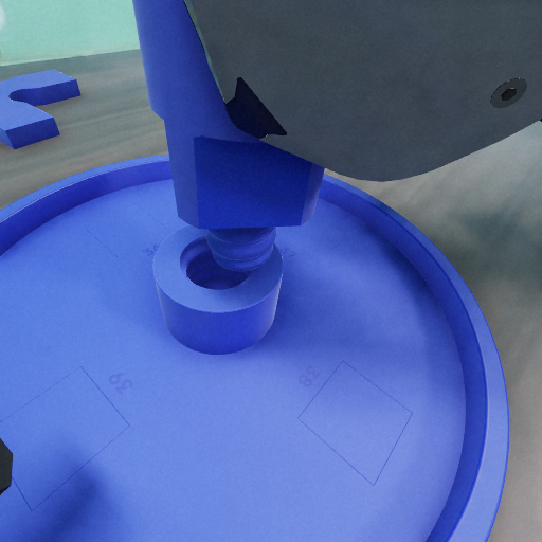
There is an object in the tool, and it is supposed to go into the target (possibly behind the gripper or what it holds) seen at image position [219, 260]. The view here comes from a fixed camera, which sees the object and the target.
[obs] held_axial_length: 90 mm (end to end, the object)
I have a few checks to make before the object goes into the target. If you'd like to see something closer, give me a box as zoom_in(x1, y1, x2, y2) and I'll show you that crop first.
zoom_in(80, 50, 360, 330)
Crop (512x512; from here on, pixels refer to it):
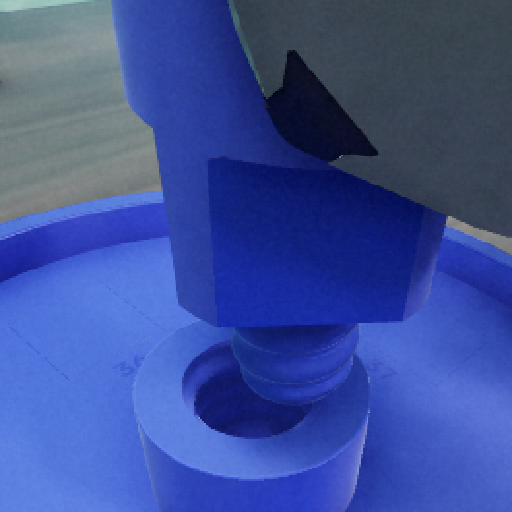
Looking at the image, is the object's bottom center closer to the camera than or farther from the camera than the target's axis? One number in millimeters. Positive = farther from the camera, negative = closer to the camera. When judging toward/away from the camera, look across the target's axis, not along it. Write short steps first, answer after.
Bottom at [291, 375], target at [253, 384]
Gap along the axis ≈ 1.7 mm
Pushed straight in, it lands at [291, 381]
Its miss has a component of 3.1 px farther from the camera
Scale that way ≈ 3.8 px/mm
Offset = 3.1 / 3.8 = 0.8 mm
Answer: +0.8
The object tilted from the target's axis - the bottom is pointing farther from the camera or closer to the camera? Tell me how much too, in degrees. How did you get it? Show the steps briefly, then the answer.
If it were straight, the object would be seen about 46° from end-on
It's seen about 46° from end-on
Its top leans 46 - 46 = 0°
Answer: 0°
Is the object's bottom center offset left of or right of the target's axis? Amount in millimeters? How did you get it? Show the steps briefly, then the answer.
Bottom at [291, 375], target at [253, 384]
Gap along the axis ≈ 1.7 mm
Pushed straight in, it lands at [291, 381]
Its miss has a component of 37.5 px right
Scale that way ≈ 5.42 px/mm
Offset = 37.5 / 5.42 = 6.9 mm
Answer: Right, 6.9 mm
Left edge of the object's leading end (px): [243, 374]
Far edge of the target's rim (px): [256, 338]
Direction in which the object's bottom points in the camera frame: [-0.09, 0.69, 0.72]
